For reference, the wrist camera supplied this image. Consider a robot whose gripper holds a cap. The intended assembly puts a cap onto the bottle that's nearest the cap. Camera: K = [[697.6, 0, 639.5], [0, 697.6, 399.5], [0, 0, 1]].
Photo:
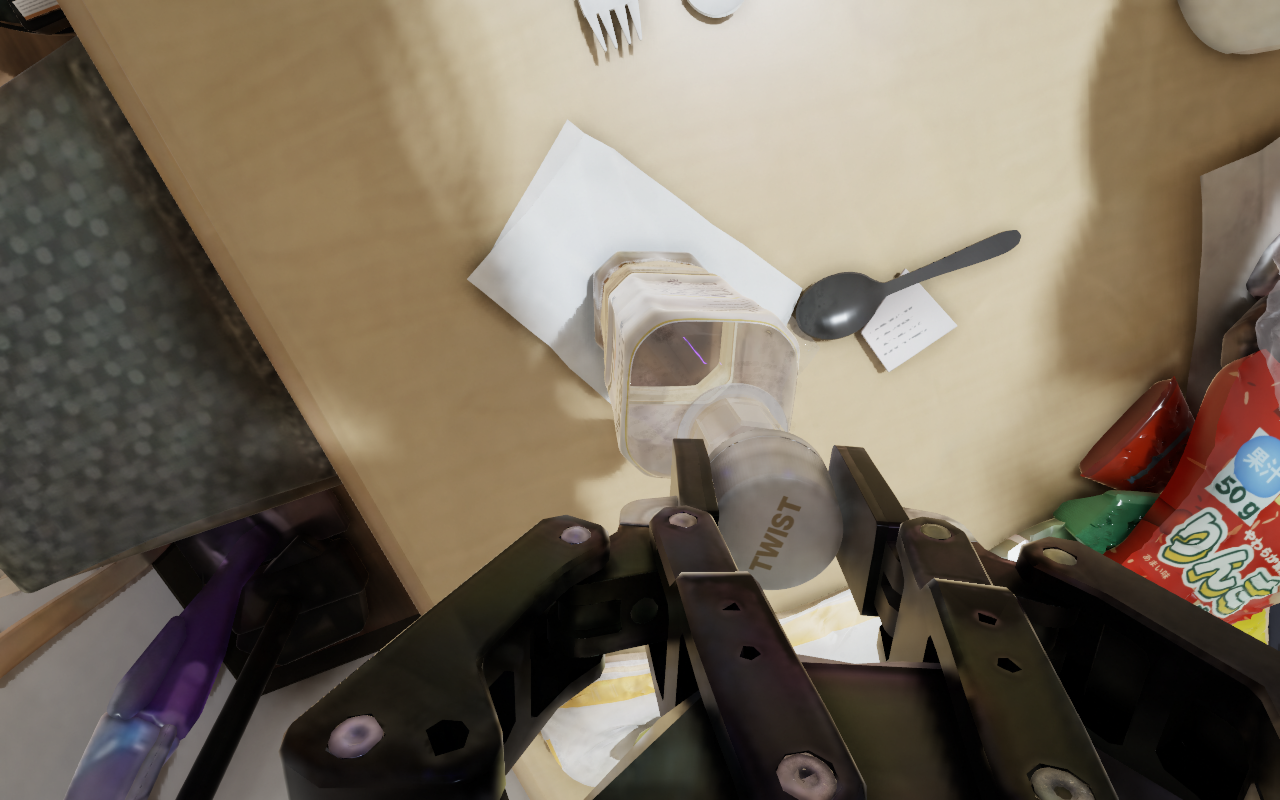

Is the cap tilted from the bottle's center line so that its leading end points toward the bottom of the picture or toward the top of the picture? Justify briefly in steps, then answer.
Leading end at [762, 488]
20 mm back along its center line: [775, 532]
If it were straight, that would be at [787, 529]
The difference has a component of 3.1 px toward the bottom of the picture
At about 4.08 px/mm, that's 3.1 / 4.08 = 0.8 mm
Its tail end leans asin(0.8 / 20) = 2° that way, so its leading end points toward the top of the picture
=> up
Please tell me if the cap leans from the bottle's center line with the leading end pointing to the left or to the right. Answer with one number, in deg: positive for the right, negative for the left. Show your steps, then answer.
Leading end at [762, 488]
20 mm back along its center line: [775, 532]
If it were straight, that would be at [787, 529]
The difference has a component of 12.1 px to the left
At about 4.48 px/mm, that's 12.1 / 4.48 = 2.7 mm
Its tail end leans asin(2.7 / 20) = 8° that way, so its leading end points to the right
=> 8
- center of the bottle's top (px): [750, 467]
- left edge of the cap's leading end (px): [696, 487]
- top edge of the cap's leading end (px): [766, 428]
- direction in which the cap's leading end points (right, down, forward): [0.02, -0.36, 0.93]
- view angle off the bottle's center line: 29 deg
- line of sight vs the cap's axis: 30 deg
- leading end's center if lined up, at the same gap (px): [763, 487]
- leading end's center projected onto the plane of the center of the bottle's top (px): [749, 467]
